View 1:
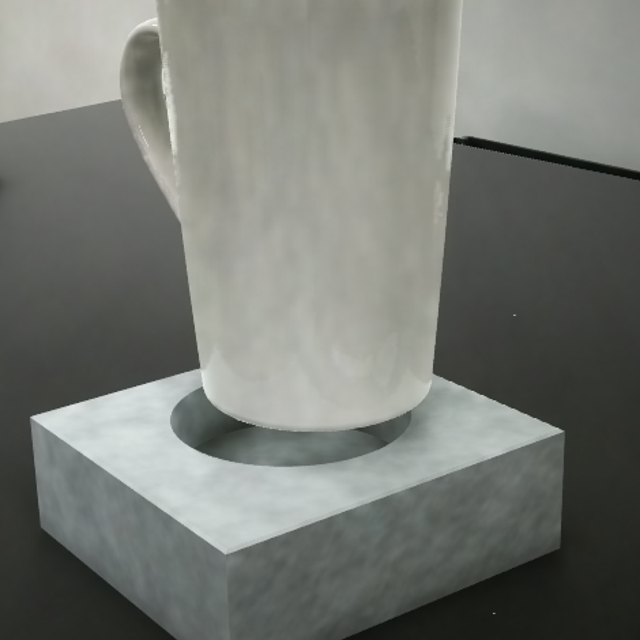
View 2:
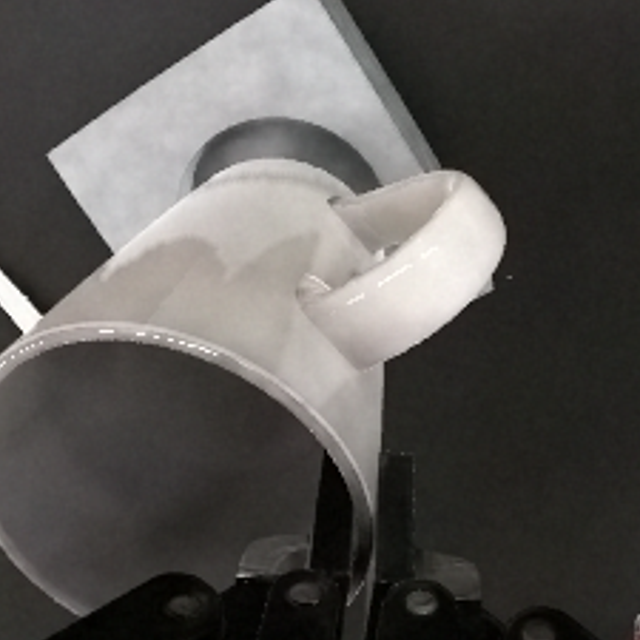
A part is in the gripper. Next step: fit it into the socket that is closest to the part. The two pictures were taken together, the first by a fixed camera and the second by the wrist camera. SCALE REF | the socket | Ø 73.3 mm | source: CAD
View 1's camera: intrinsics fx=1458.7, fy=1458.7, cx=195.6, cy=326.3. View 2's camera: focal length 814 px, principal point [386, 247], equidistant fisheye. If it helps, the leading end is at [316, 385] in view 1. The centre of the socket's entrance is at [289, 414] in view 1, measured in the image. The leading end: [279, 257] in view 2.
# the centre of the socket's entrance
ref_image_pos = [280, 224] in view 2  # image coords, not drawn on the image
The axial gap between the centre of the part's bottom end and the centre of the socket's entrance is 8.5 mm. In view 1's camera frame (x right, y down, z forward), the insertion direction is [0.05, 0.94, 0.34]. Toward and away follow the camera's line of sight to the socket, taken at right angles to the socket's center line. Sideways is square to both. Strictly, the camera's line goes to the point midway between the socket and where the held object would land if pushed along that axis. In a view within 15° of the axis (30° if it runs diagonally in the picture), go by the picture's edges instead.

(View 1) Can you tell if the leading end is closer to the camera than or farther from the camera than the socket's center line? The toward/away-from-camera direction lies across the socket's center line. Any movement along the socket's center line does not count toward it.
farther

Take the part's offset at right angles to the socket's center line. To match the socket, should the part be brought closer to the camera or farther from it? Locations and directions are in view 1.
Closer

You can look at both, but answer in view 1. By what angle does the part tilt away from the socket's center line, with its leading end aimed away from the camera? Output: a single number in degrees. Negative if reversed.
1

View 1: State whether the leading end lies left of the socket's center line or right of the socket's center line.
right

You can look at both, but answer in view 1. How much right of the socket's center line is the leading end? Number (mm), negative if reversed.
8
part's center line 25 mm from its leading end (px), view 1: [314, 308]
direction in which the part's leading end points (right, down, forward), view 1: [0.05, 0.93, 0.36]
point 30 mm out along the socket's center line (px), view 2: [261, 260]
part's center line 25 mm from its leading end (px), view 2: [263, 290]
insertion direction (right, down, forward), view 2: [0.07, -0.38, 0.92]
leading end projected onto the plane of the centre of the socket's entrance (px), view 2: [284, 247]
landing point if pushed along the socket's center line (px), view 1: [317, 411]
